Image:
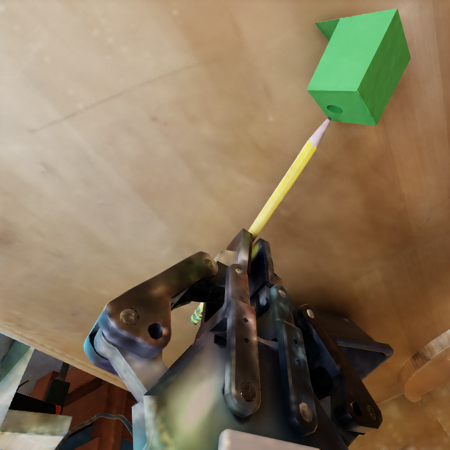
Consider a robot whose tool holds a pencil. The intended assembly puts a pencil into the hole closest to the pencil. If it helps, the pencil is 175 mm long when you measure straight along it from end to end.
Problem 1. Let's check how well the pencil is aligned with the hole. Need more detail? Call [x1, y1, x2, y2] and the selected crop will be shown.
[270, 80, 370, 180]
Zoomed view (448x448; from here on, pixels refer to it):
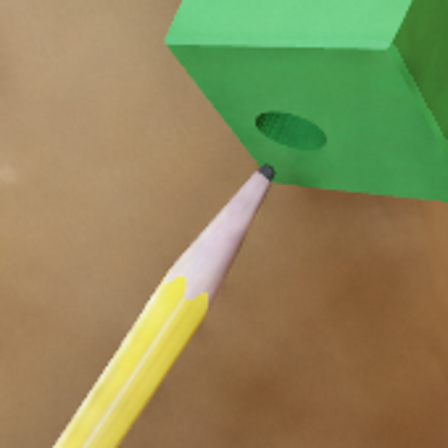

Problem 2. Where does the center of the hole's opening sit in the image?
[290, 131]

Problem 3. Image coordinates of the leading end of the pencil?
[271, 165]

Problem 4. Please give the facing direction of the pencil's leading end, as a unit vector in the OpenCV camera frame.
[0.48, -0.78, -0.41]

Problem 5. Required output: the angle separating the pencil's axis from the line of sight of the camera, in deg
86°

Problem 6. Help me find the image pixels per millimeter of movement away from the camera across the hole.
3.9

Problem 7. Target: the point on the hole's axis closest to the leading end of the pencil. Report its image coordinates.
[282, 149]

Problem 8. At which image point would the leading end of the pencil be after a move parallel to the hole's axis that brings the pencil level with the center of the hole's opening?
[280, 147]

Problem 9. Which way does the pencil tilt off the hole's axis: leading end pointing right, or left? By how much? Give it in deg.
Right, 9°

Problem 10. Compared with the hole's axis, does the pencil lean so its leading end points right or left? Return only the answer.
Right

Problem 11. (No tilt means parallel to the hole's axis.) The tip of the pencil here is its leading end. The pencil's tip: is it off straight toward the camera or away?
Toward, by 18°.

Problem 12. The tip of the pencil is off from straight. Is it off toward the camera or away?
toward

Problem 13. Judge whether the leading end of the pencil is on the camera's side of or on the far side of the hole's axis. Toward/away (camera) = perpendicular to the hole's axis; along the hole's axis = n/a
Far side

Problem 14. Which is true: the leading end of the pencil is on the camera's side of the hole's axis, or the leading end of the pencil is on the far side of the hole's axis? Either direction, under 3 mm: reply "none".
Far side

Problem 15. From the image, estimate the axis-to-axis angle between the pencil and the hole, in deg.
20°
